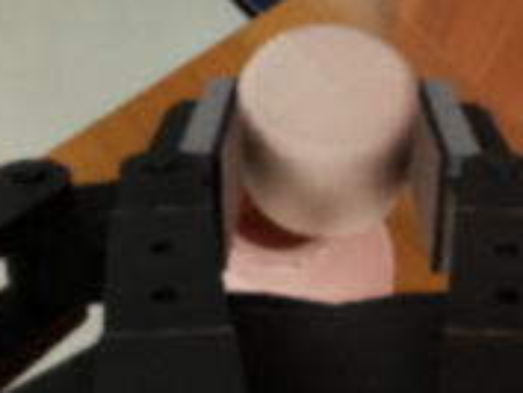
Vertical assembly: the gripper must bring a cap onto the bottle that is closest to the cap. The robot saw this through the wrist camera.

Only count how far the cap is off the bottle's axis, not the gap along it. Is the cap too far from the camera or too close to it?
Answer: Too far from the camera, by 4.2 mm.
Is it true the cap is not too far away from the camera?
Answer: No
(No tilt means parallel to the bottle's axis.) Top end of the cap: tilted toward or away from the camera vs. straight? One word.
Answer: away
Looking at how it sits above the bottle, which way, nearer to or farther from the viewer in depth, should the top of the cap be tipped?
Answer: Toward the viewer
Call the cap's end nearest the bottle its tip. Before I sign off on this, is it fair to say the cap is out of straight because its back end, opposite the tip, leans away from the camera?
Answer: Yes
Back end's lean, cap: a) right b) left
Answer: b
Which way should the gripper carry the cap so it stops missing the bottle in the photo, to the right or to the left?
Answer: It should carry it to the left.
